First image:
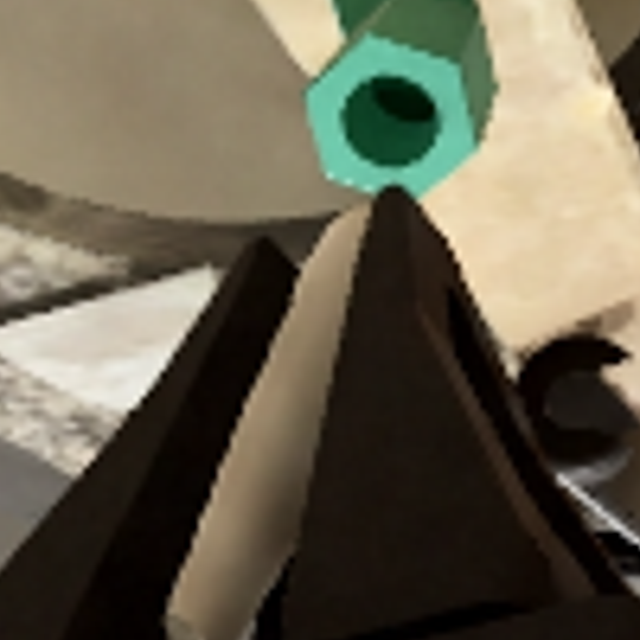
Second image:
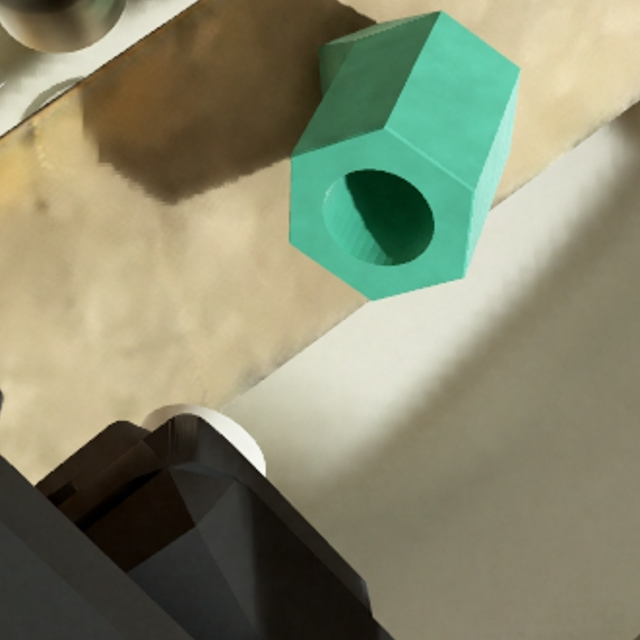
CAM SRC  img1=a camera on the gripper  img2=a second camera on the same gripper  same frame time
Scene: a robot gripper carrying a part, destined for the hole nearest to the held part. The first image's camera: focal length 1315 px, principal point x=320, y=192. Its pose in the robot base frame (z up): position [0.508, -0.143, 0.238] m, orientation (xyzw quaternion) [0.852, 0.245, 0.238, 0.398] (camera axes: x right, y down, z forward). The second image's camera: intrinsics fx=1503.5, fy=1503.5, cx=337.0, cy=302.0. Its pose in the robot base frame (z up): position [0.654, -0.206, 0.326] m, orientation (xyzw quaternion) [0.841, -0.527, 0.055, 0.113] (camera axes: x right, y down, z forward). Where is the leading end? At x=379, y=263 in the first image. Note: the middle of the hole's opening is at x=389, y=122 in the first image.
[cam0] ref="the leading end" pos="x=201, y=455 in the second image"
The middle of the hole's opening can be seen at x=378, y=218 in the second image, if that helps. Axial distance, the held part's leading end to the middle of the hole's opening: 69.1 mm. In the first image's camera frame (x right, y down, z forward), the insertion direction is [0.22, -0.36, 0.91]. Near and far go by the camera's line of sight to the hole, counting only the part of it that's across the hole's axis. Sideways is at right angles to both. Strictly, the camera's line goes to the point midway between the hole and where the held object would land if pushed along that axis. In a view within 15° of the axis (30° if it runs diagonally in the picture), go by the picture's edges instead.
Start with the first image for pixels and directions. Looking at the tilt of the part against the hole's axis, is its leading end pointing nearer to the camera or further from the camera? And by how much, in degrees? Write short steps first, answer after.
If it were straight, the part would be seen about 26° from end-on
It's seen about 26° from end-on
Its rear end leans 26 - 26 = 0°
Final answer: 0 degrees
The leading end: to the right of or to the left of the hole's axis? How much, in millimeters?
Right, 8.3 mm
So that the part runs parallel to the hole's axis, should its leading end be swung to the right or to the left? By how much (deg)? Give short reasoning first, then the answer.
Leading end at x=379, y=263
50 mm back along its center line: x=285, y=453
If it were straight, that would be at x=294, y=460
The difference has a component of 10.5 px to the left
At about 9.73 px/mm, that's 10.5 / 9.73 = 1.1 mm
Its rear end leans asin(1.1 / 50) = 1° that way, so its leading end points to the right
Final answer: Left, 1 degree
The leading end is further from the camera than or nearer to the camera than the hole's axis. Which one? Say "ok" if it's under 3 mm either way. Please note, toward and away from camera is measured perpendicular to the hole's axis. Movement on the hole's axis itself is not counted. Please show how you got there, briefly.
The first image: leading end at x=379, y=263, hole at x=389, y=122
The second image: leading end at x=201, y=455, hole at x=378, y=218
Let g be the gap along the axis, d the offset away from the first image's camera, and s the offset to the right in the first image
s ≈ 8.3 mm
In the first image it looks 17.7 mm out along the axis: 0.35 g + 0.94 d - 0.04 s = 17.7
In the second image it looks 35.8 mm out along the axis: 0.6 g - 0.12 d - 0.79 s = 35.8
Solving: g = 69.3 mm, d = -6.6 mm
Final answer: Nearer
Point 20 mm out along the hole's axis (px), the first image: x=370, y=157
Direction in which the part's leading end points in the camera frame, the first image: [0.23, -0.34, 0.91]
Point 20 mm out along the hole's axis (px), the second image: x=345, y=290
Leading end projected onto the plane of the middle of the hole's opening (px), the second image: x=348, y=165
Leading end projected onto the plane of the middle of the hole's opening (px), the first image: x=444, y=111
